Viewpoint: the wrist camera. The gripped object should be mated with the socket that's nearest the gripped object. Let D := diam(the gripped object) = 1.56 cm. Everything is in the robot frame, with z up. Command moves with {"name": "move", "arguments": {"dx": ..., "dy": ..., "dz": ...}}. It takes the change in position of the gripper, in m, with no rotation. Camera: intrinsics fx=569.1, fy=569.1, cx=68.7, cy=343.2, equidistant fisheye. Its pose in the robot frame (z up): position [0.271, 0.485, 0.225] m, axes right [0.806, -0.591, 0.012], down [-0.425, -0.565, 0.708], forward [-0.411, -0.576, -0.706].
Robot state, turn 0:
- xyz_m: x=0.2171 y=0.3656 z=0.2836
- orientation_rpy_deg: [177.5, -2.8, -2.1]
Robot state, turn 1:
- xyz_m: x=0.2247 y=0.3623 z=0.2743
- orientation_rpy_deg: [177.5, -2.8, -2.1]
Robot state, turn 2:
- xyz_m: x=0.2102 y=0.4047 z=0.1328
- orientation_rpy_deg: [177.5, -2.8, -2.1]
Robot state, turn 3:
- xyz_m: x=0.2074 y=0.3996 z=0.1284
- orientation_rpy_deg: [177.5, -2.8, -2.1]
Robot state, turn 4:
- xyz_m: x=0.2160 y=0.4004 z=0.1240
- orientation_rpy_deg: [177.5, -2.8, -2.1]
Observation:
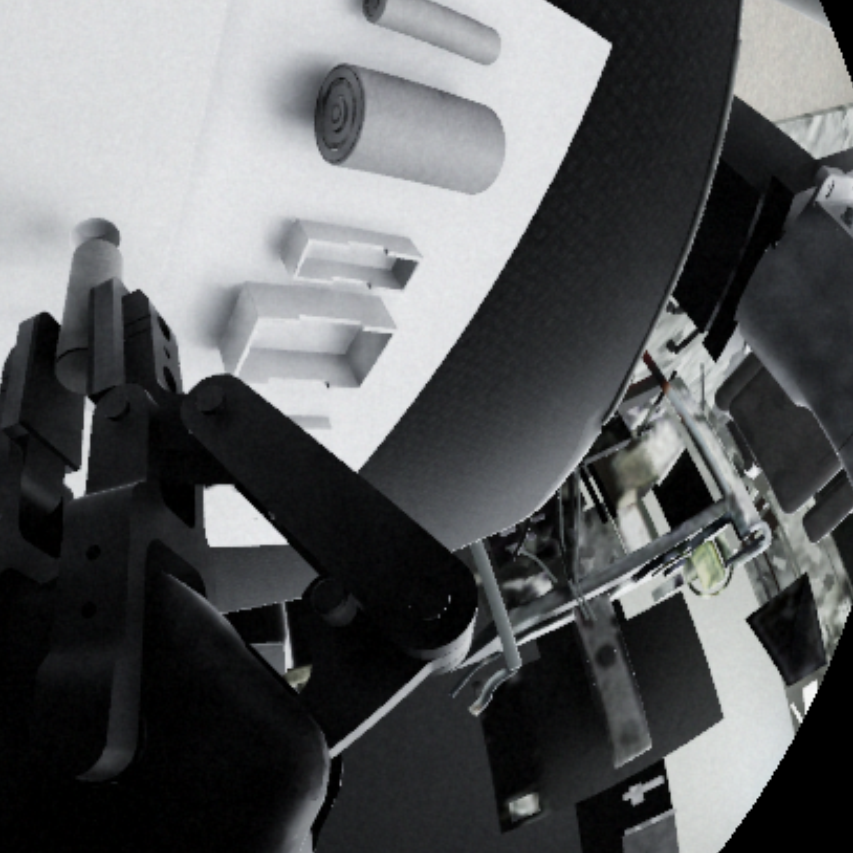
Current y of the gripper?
0.4004 m
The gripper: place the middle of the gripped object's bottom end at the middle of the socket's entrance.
{"name": "move", "arguments": {"dx": -0.0021, "dy": -0.0030, "dz": -0.0166}}
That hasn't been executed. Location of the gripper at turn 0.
x=0.2171 y=0.3656 z=0.2836
